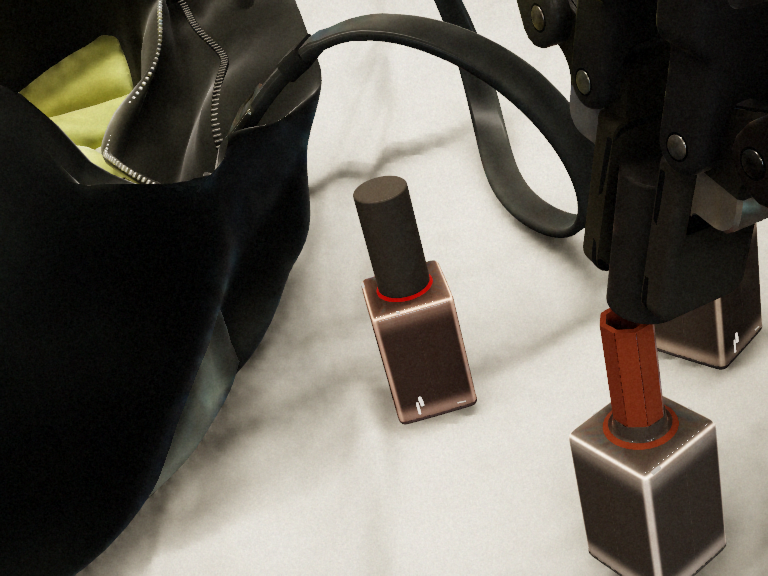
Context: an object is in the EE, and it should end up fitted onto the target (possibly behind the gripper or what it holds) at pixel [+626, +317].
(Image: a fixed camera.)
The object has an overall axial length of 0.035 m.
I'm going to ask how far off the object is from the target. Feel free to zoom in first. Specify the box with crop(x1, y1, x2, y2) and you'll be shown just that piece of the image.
crop(578, 200, 768, 390)
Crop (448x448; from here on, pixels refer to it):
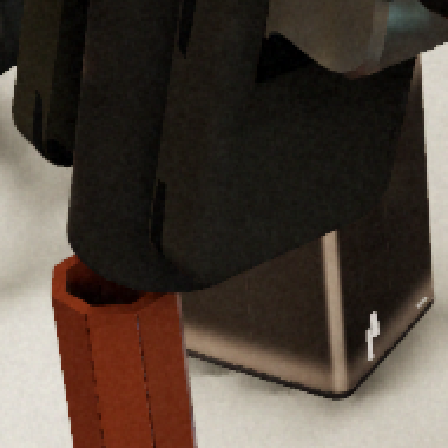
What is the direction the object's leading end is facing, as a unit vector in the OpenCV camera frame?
[0.05, 0.79, 0.61]
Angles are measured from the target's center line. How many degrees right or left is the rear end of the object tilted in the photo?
10.7° right.
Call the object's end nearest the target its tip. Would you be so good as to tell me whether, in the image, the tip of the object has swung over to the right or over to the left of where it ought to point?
It has swung 10.7° over to the left.
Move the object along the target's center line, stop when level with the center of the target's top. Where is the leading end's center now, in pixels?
(166, 309)
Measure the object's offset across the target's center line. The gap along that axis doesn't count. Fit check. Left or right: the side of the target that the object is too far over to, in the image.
Right
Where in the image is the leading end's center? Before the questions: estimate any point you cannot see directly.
(157, 238)
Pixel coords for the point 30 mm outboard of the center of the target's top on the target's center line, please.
(78, 13)
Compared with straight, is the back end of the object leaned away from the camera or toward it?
Toward the camera
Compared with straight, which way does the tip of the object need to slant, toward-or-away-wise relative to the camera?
Toward the camera
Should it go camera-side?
No.
